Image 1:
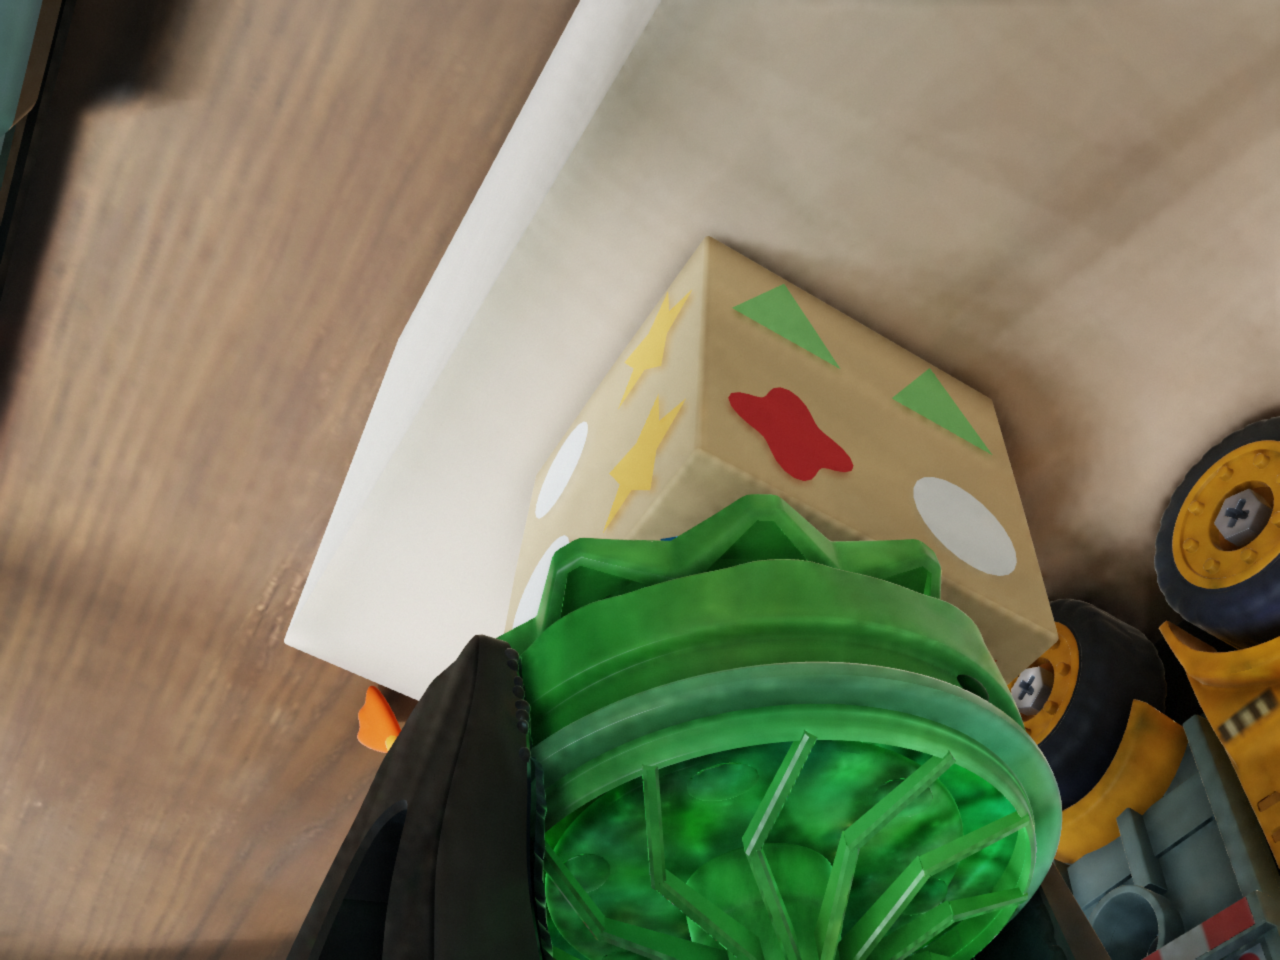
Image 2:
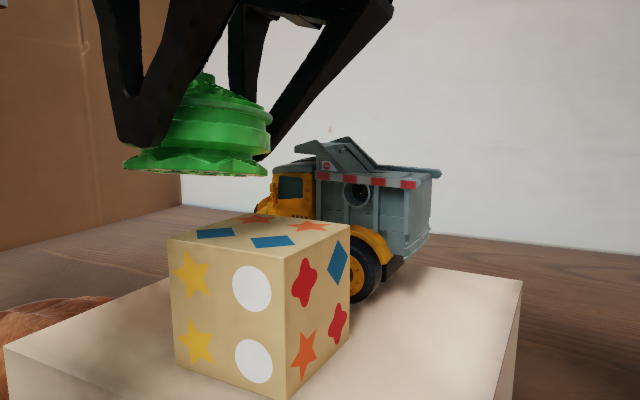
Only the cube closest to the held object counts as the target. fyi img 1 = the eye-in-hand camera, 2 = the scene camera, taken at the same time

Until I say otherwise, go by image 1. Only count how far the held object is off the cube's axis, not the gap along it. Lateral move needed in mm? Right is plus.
4.5 mm
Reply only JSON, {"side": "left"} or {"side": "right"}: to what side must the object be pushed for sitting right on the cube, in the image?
{"side": "right"}
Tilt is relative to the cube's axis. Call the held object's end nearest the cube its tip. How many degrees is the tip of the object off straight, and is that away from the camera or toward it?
3.0°, toward the camera
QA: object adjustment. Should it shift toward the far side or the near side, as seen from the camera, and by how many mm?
Far side, 22.3 mm
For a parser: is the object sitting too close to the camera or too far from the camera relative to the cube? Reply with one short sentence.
It is too close to the camera.
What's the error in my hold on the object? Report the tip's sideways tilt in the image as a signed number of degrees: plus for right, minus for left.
-9.7°
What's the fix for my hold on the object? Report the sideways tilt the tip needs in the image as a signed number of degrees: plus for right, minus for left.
9.7°
